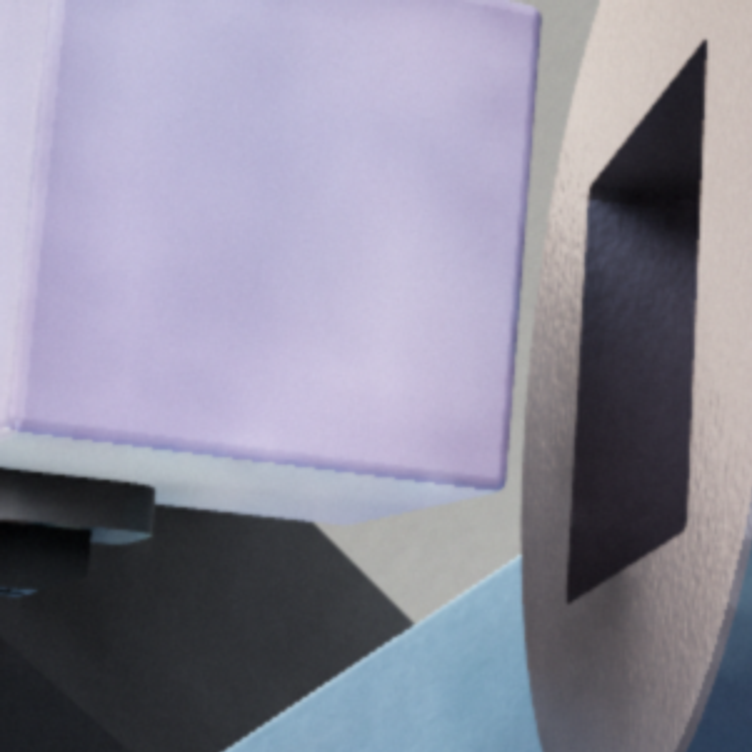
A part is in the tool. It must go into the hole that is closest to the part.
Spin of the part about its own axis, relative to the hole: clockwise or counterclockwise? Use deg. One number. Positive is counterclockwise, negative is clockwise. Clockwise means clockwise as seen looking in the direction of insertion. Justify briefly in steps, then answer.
Across its leading end, its midline runs from x=424, y=511 to x=462, y=58
Matched to the hole, that would run from x=432, y=508 to x=454, y=64
So it's rolled about 5° clockwise
=> -5

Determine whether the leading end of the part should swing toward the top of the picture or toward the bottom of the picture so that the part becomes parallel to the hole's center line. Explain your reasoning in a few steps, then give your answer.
Leading end at x=443, y=282
30 mm back along its center line: x=178, y=240
If it were straight, that would be at x=169, y=248
The difference has a component of 9.3 px toward the top of the picture
At about 9.33 px/mm, that's 9.3 / 9.33 = 1.0 mm
Its rear end leans asin(1.0 / 30) = 2° that way, so its leading end points toward the bottom of the picture
=> up

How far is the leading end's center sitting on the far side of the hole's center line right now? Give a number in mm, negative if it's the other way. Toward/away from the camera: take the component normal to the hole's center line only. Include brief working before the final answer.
Leading end at x=443, y=282, hole at x=632, y=337
Gap along the axis ≈ 21.2 mm
Pushed straight in, it lands at x=627, y=305
Its miss has a component of 9.0 px to the far side
Scale that way ≈ 2.09 px/mm
Offset = 9.0 / 2.09 = 4.3 mm
=> 4.3

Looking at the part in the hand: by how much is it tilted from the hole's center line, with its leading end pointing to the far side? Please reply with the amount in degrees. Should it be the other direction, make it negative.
9

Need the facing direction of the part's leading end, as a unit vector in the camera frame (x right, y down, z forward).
[0.88, 0.11, 0.46]

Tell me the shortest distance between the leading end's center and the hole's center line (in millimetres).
5.6
